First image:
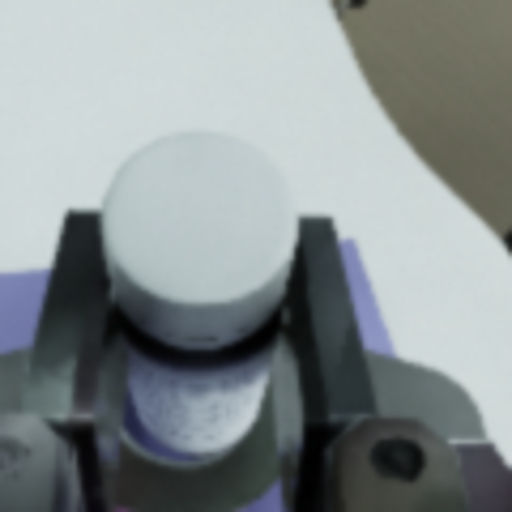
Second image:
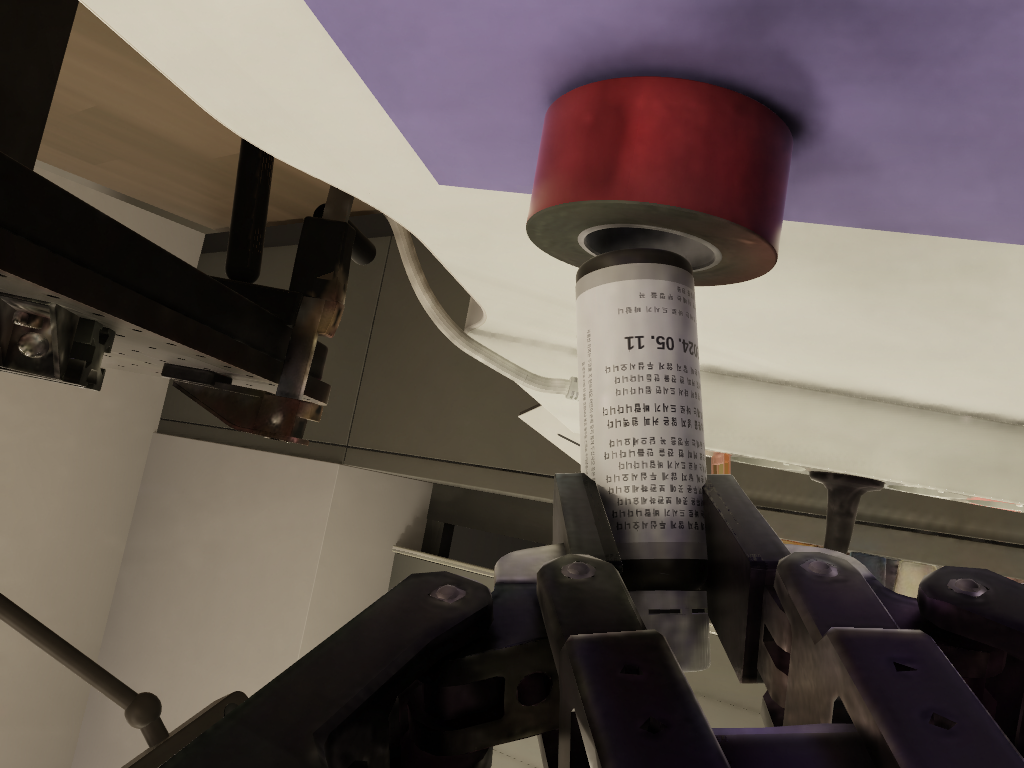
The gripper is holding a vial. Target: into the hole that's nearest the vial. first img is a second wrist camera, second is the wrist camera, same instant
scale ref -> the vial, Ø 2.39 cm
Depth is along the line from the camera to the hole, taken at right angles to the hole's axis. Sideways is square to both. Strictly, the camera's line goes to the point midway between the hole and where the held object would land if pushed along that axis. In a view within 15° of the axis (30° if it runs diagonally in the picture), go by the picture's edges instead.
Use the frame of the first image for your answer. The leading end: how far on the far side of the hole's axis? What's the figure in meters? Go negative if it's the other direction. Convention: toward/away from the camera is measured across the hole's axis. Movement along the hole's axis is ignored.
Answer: -0.0005
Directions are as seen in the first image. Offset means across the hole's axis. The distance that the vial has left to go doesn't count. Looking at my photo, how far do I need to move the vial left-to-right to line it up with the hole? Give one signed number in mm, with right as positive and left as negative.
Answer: -3.3 mm
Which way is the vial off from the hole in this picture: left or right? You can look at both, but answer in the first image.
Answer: right
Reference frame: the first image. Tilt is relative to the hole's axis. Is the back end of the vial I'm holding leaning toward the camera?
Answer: Yes.
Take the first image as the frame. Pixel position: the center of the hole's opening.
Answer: [179, 395]
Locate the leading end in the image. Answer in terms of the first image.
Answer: [197, 397]
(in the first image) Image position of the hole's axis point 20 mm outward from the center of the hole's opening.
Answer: [198, 356]
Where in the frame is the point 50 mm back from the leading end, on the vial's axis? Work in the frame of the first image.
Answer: [198, 306]
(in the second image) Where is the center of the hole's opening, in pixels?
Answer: [648, 250]
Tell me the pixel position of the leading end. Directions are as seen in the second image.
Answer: [633, 267]
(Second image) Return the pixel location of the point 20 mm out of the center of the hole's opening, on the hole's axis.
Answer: [633, 343]
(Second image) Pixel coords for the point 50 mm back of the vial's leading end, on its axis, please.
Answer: [644, 513]
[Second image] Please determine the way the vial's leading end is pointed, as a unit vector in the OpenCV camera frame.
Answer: [-0.01, -0.97, 0.24]
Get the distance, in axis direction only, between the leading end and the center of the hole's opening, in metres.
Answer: 0.0048 m
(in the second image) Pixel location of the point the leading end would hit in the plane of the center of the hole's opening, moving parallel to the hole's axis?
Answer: [637, 245]
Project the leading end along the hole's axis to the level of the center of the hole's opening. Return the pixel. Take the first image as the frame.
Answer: [193, 405]
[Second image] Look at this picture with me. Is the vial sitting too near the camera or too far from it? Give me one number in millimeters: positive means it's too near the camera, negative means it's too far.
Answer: +2.2 mm
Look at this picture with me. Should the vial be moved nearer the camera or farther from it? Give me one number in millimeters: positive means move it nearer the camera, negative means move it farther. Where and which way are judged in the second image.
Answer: -2.2 mm
